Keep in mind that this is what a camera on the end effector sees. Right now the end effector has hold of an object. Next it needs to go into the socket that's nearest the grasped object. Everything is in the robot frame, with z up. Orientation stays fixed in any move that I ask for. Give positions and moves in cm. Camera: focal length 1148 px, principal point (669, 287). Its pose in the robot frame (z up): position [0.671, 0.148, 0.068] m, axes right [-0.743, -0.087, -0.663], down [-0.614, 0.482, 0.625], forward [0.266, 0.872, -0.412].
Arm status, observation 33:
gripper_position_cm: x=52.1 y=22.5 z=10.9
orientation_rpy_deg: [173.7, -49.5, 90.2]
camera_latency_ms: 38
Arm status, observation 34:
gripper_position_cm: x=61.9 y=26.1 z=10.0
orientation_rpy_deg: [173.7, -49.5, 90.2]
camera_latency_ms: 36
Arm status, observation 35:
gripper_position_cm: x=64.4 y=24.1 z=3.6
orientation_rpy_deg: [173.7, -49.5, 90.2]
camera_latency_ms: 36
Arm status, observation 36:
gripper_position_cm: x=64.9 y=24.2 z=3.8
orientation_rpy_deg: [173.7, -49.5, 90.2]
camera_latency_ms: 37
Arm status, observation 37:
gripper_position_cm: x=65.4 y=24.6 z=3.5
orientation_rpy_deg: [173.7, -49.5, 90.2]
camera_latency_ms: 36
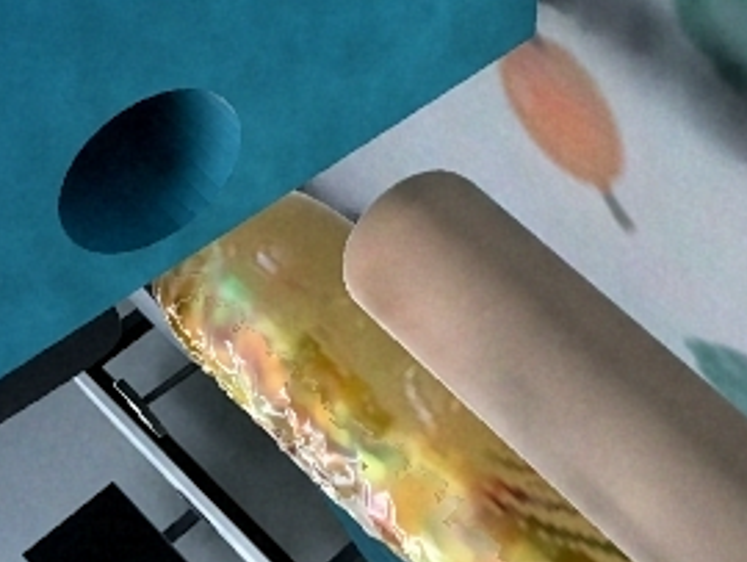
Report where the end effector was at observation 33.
x=52.1 y=22.5 z=10.9
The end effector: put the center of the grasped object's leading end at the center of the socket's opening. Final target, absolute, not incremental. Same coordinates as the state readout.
x=66.5 y=23.6 z=4.9
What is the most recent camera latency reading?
36 ms
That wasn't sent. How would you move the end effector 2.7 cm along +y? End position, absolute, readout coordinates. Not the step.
x=65.4 y=27.3 z=3.5
